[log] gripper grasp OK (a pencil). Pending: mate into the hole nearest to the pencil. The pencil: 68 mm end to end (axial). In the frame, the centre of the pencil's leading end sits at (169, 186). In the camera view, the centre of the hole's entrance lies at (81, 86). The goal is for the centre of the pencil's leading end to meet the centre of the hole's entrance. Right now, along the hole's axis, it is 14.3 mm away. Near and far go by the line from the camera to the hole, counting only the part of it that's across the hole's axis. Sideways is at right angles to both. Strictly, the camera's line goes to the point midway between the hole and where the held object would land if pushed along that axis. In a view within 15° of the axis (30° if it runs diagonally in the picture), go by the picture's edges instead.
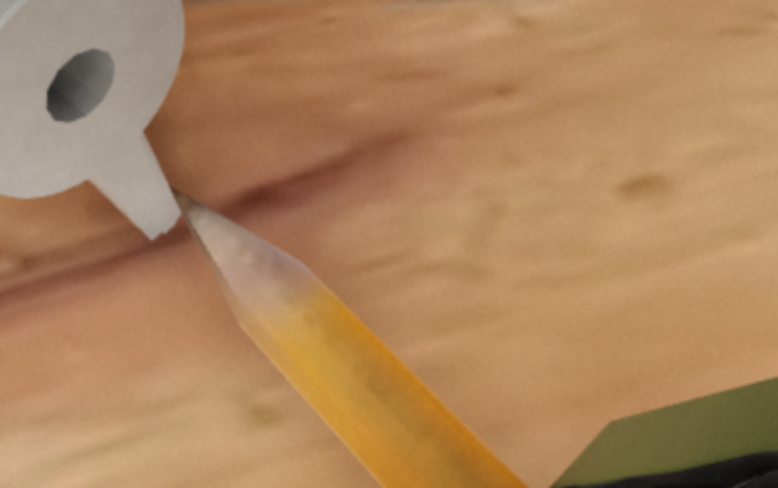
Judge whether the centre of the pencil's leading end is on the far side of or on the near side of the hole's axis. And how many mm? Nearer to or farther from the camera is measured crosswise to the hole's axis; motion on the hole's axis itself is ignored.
1.4 mm to the far side
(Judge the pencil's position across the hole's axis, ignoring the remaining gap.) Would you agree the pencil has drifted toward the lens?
No
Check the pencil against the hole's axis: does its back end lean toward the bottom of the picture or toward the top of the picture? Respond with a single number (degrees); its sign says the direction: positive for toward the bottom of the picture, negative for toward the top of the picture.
5
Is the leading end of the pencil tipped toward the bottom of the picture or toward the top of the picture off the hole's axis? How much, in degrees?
5 degrees up
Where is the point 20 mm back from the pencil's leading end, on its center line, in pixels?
(330, 356)
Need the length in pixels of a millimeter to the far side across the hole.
6.2
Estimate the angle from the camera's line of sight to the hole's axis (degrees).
51
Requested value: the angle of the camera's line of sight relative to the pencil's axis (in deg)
62
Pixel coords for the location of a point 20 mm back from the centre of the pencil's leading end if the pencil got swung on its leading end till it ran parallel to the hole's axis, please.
(343, 340)
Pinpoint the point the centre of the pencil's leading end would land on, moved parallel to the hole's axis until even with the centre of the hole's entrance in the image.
(77, 104)
